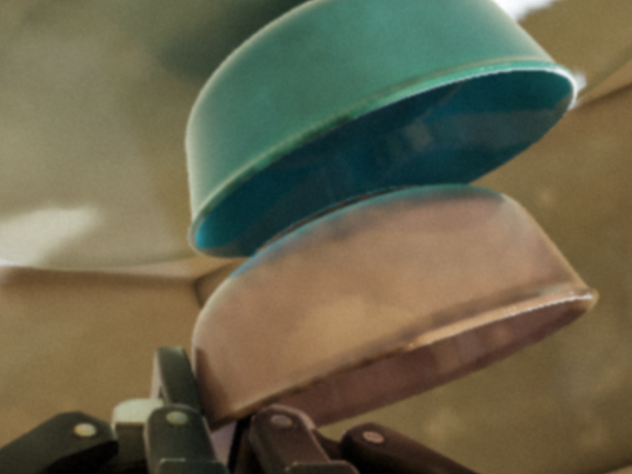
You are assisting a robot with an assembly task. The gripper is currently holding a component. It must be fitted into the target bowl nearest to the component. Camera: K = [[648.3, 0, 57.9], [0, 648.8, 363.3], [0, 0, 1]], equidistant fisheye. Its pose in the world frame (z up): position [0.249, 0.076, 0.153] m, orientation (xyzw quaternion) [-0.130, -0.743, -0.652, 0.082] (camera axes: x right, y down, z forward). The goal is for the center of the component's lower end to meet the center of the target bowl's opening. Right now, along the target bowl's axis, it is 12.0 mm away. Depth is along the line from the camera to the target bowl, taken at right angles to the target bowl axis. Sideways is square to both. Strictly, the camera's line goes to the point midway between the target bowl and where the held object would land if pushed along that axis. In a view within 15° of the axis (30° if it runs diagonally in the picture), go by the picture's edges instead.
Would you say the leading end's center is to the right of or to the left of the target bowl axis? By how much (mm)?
left, 18.5 mm

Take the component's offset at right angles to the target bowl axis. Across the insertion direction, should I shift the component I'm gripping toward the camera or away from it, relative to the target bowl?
I should shift it toward the camera.

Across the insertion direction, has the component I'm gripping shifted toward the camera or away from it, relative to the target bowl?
It has shifted away from the camera.

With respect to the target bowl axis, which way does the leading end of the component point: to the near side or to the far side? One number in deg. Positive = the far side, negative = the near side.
9

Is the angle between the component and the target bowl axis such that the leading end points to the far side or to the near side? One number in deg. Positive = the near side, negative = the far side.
-9

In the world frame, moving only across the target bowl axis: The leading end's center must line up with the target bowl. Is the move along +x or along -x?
-x

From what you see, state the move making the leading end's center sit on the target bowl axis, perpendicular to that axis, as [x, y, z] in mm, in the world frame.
[-14.1, -12.8, 0.0]

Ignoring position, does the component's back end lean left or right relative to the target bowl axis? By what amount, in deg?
right, 1 degree

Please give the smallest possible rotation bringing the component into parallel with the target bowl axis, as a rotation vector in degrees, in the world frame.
[-8, -3, 0]

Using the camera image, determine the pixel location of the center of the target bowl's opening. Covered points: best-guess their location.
[389, 177]

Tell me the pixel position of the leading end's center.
[346, 245]

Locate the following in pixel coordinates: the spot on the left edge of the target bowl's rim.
[207, 254]

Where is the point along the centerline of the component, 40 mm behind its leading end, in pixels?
[397, 383]

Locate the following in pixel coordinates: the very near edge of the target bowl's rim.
[373, 108]

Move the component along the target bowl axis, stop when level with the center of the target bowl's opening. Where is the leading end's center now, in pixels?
[330, 206]

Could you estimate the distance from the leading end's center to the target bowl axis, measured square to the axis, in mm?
19.1 mm
